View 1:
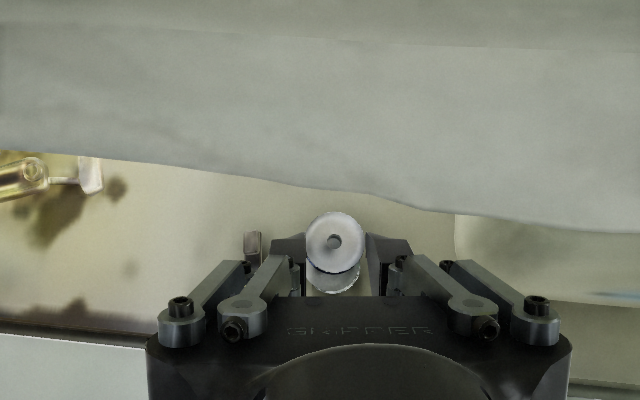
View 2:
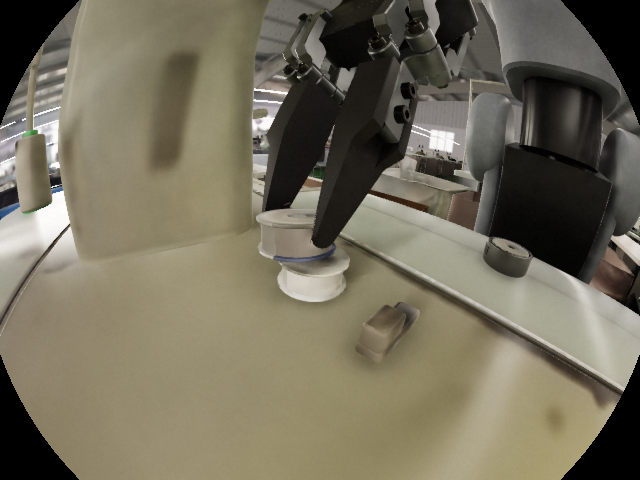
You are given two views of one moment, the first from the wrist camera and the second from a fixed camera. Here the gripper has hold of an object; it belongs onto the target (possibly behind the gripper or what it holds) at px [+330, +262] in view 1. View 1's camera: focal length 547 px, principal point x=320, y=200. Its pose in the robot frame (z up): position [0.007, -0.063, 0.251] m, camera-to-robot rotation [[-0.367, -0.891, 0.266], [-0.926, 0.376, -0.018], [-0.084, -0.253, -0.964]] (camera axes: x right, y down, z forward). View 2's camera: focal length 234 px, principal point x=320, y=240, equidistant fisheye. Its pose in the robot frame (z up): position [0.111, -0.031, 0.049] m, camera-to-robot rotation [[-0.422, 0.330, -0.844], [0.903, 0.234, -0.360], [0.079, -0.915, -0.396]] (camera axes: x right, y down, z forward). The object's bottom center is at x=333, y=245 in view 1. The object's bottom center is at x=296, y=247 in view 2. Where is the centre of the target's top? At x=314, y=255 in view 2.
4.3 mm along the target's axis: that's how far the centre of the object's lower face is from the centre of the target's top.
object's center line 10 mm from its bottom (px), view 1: x=334, y=241
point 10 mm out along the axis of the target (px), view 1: x=329, y=258
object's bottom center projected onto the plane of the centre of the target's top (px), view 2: x=296, y=259
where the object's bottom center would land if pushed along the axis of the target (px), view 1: x=333, y=247
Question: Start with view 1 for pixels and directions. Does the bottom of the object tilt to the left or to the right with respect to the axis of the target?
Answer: left
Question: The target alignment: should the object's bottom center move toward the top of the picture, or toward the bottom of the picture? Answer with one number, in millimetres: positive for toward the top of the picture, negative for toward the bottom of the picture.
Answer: -6.8
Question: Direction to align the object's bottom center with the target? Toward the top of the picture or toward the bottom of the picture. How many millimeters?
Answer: 6.8 mm down
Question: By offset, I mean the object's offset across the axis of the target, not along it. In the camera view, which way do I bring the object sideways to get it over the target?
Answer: To the left
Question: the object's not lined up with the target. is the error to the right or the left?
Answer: to the right
